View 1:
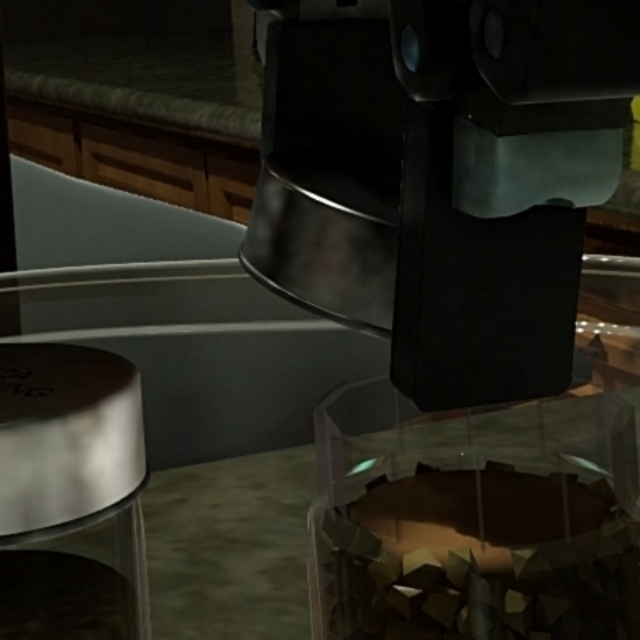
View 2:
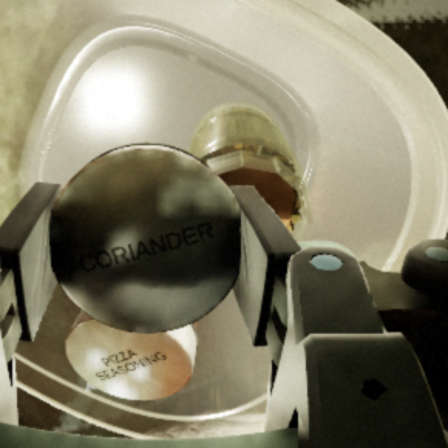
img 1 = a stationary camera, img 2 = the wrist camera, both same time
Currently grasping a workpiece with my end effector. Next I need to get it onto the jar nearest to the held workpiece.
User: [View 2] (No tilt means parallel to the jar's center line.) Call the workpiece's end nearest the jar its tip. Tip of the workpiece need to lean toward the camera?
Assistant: Yes
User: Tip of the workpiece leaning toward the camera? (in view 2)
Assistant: No
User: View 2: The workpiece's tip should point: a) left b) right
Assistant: b
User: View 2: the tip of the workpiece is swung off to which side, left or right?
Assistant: left
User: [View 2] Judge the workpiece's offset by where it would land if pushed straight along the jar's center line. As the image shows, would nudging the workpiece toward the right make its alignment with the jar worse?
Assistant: No
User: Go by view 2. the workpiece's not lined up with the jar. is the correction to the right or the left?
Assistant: to the right
